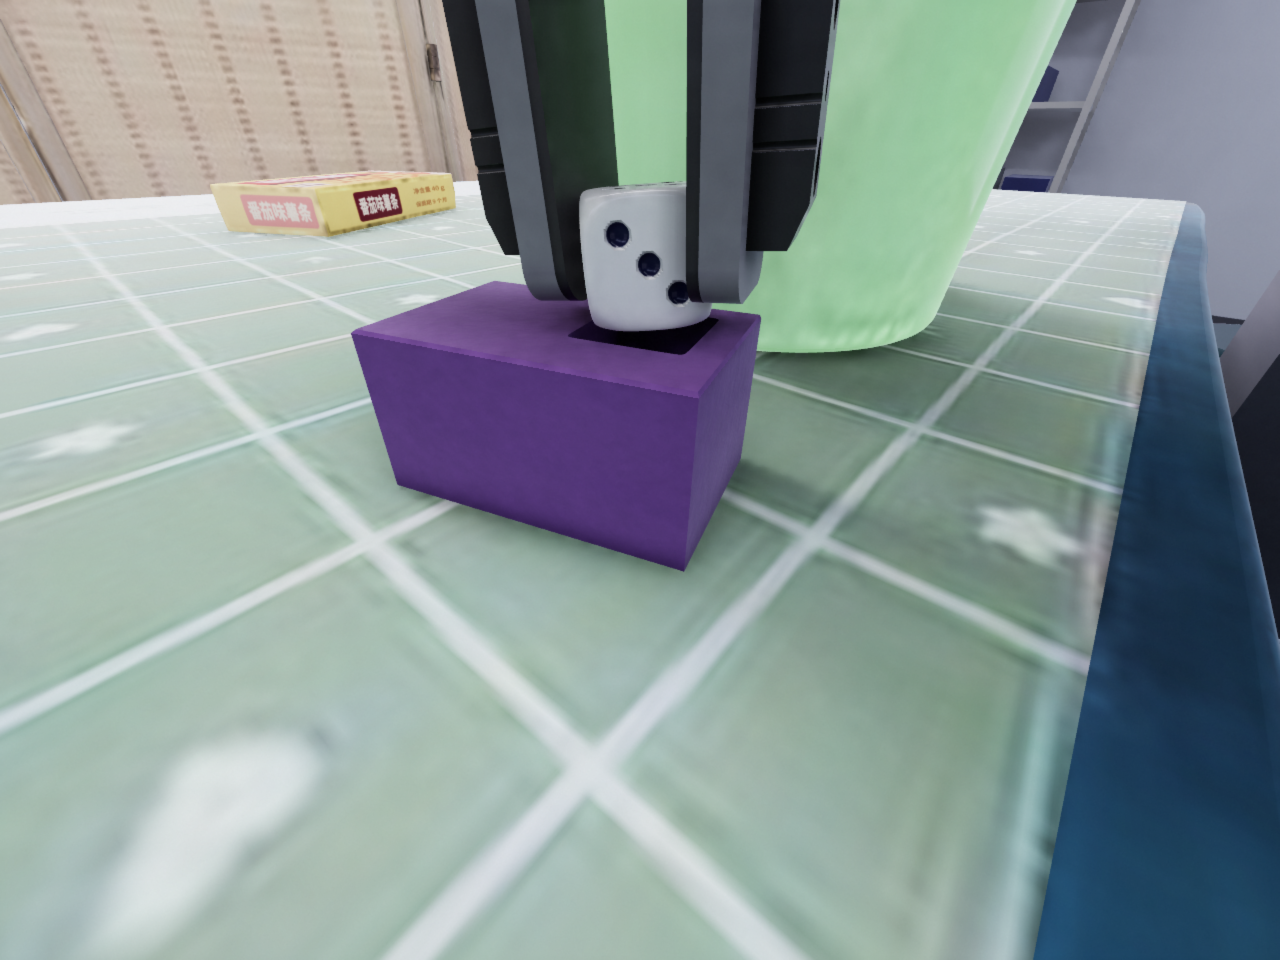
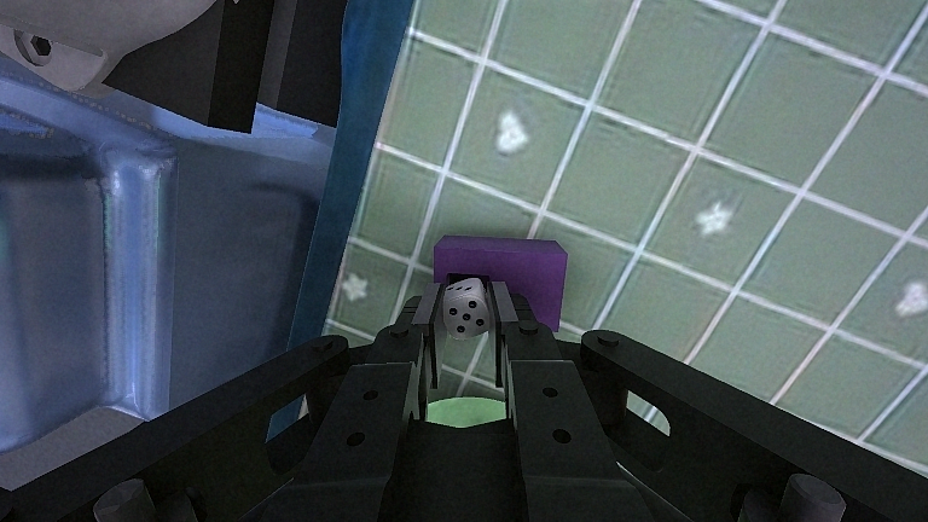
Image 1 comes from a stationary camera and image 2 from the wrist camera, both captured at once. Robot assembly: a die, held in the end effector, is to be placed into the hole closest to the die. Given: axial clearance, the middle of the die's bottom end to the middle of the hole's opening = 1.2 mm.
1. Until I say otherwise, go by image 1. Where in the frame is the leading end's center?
[651, 316]
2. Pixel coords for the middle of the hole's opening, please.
[646, 327]
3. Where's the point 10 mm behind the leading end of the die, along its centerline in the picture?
[647, 245]
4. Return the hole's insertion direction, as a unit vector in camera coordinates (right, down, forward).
[-0.01, 0.83, 0.56]
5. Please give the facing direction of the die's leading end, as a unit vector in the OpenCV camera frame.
[0.06, 0.85, 0.53]
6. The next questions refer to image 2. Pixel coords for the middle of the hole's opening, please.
[467, 294]
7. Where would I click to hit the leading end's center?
[466, 299]
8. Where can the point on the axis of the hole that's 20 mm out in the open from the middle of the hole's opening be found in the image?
[462, 314]
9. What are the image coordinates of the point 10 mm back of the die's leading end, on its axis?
[466, 309]
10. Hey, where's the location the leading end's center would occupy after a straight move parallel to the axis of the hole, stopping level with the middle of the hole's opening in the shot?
[467, 298]
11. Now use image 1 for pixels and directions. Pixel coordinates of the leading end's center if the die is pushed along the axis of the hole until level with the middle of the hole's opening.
[650, 324]
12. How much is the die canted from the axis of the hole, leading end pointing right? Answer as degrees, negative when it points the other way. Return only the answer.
5
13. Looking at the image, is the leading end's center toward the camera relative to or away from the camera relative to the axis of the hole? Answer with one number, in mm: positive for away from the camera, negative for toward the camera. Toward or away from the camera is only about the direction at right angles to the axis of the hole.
1.4
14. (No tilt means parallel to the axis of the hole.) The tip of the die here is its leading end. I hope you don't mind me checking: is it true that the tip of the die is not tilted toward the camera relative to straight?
No
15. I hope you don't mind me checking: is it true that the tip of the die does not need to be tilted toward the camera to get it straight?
Yes
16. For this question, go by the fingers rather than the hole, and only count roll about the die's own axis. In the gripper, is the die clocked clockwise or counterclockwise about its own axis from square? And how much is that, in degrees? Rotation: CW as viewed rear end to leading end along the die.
20° counterclockwise
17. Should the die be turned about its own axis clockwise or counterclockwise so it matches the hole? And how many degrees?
24° clockwise
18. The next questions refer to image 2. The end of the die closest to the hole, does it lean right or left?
It leans left.
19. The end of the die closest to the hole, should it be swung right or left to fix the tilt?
It should be swung right.
